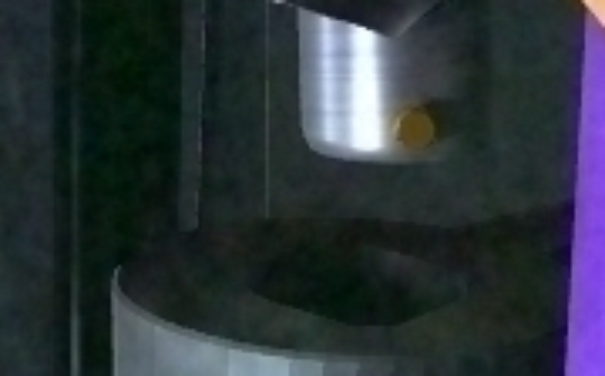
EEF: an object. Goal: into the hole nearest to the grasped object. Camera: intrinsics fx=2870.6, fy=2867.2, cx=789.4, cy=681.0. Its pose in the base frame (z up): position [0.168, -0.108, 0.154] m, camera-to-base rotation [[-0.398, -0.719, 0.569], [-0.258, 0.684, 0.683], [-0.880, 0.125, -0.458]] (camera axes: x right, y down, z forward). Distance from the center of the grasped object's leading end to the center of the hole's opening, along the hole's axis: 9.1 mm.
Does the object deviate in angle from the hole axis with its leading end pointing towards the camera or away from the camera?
Towards
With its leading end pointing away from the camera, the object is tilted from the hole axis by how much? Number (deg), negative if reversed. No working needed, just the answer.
-4
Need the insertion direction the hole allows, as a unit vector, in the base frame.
[-0.39, 0.92, 0.00]
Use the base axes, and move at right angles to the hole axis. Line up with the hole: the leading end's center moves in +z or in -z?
+z
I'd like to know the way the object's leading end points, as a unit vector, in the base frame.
[-0.46, 0.89, -0.02]
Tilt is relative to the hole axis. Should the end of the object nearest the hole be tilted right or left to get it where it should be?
left
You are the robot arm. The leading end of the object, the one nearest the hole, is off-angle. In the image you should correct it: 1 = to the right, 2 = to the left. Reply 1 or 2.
2
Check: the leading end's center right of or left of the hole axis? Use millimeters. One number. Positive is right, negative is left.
4
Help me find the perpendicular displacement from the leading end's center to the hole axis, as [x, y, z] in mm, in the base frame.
[-14.2, -5.9, 10.0]
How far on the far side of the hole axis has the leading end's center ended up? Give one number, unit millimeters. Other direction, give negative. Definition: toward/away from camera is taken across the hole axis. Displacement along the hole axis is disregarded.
18
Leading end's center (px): (398, 147)
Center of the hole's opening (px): (355, 281)
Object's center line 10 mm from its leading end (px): (396, 49)
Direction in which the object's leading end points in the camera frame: [-0.03, 0.93, 0.36]
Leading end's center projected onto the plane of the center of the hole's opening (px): (396, 233)
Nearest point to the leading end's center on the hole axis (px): (357, 191)
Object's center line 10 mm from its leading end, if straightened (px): (401, 50)
